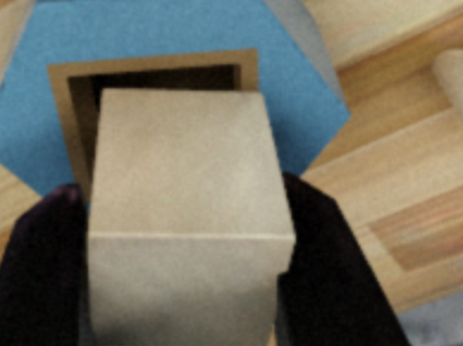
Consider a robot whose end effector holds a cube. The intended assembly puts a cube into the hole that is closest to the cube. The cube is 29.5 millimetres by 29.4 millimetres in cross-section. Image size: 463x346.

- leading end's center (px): (177, 145)
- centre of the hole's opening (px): (161, 132)
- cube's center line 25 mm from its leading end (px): (184, 269)
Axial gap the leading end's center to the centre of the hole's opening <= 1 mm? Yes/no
yes
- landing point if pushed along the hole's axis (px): (177, 143)
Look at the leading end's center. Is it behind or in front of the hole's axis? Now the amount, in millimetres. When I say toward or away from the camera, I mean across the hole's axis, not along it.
behind, 3.1 mm
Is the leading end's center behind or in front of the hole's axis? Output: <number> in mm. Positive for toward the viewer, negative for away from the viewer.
-3.1
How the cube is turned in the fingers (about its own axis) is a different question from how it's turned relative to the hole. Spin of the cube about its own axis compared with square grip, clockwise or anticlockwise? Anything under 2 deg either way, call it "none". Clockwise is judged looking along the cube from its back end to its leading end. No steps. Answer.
clockwise
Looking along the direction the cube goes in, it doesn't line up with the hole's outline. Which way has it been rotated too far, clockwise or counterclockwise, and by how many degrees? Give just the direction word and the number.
clockwise 9
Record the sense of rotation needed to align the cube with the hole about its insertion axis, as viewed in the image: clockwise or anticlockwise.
anticlockwise
